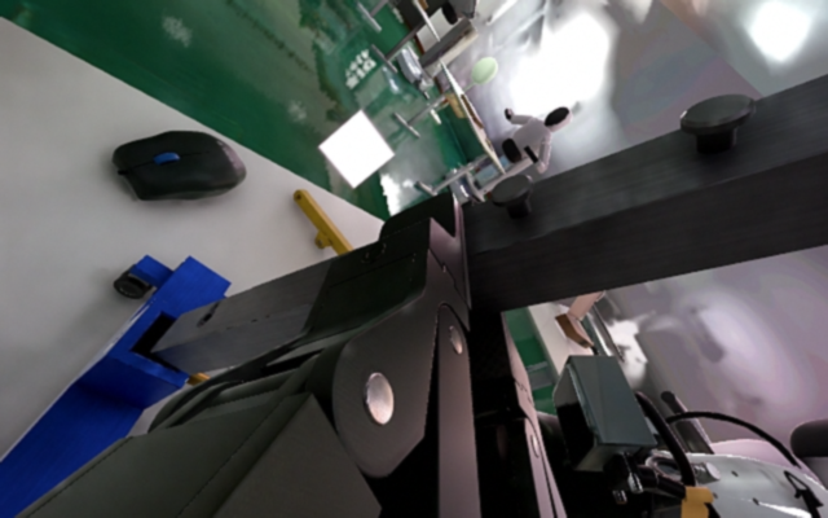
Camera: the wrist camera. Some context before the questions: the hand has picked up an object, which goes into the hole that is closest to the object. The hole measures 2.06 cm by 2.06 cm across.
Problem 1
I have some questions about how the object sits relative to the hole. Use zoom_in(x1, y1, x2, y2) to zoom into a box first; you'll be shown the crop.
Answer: zoom_in(100, 210, 300, 410)
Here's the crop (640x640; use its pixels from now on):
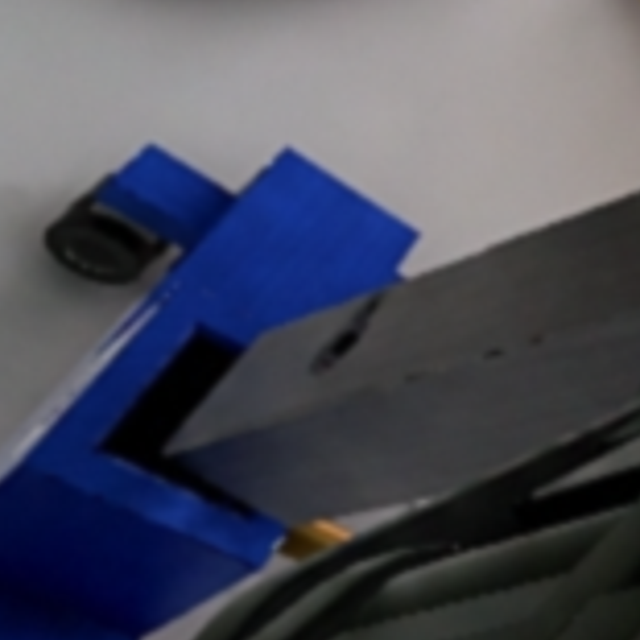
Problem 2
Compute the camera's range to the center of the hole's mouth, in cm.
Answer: 19.3 cm
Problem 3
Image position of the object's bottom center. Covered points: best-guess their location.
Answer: (276, 429)
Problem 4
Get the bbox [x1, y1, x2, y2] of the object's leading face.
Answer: [155, 329, 377, 531]
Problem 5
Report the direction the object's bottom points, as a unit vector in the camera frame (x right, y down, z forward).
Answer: [-0.85, 0.27, 0.44]
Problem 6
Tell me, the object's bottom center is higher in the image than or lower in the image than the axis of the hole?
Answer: Lower
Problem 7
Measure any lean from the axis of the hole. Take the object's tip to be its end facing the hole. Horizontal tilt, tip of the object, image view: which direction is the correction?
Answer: Right
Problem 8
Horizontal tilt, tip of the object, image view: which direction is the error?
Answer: Left
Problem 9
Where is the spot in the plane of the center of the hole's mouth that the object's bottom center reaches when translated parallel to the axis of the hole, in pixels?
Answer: (233, 459)
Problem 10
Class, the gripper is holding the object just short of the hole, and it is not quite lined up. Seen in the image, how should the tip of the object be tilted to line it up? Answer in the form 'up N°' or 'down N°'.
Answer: down 7°
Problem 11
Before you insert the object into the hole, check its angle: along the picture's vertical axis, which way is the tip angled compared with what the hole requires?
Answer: Up
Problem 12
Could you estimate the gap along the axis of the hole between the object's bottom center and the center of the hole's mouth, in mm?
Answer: 13.0 mm
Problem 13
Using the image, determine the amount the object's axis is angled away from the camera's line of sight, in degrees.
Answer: 27 degrees
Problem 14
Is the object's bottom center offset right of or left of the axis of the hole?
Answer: Right
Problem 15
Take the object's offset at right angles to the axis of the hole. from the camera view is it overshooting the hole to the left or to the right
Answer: to the right
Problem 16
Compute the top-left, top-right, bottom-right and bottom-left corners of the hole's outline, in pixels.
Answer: (197, 324), (330, 397), (248, 519), (93, 447)
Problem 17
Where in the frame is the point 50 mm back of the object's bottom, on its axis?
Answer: (506, 362)
